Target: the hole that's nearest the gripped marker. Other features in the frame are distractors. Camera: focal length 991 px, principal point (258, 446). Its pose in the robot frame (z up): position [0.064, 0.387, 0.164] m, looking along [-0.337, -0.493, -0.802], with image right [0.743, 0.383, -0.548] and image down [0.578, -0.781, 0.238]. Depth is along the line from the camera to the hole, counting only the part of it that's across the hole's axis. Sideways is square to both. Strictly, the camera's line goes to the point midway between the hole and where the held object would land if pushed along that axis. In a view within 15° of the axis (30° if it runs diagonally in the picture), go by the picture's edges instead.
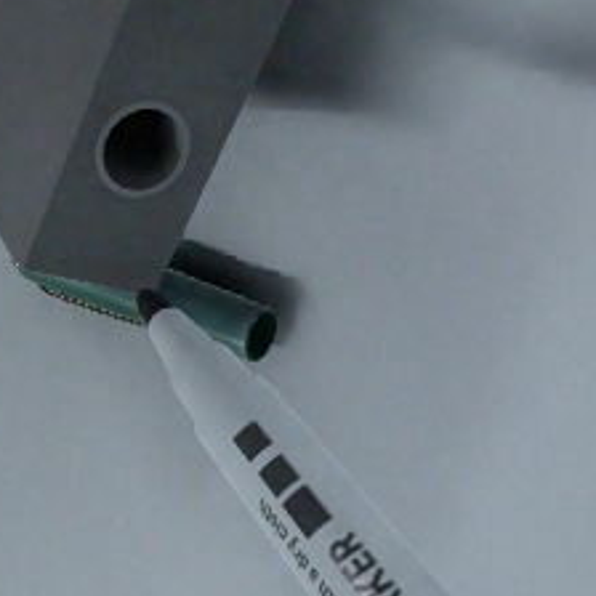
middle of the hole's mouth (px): (143, 150)
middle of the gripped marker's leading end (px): (141, 292)
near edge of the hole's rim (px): (120, 119)
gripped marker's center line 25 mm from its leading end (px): (218, 391)
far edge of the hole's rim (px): (164, 180)
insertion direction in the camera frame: [-0.45, -0.62, 0.64]
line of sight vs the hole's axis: 33 degrees
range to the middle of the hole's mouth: 14.8 cm
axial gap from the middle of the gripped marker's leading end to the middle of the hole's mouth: 9.9 mm
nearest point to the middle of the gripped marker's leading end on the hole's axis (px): (171, 182)
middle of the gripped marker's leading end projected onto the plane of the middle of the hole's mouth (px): (116, 258)
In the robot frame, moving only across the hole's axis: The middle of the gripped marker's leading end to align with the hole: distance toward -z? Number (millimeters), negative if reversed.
-1.6
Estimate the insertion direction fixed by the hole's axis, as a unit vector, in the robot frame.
[-0.91, 0.00, -0.41]
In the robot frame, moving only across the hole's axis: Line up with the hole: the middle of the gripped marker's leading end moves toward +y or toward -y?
+y
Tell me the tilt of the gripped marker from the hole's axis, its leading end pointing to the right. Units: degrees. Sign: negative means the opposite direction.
-2
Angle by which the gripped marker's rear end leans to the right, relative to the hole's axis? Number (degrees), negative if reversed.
2
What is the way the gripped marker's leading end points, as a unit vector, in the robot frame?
[-0.92, -0.01, -0.39]
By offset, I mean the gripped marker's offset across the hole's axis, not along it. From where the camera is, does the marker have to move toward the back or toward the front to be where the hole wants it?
front
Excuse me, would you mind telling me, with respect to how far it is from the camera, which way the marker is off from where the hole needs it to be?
Too far from the camera
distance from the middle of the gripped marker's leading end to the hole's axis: 17.3 mm
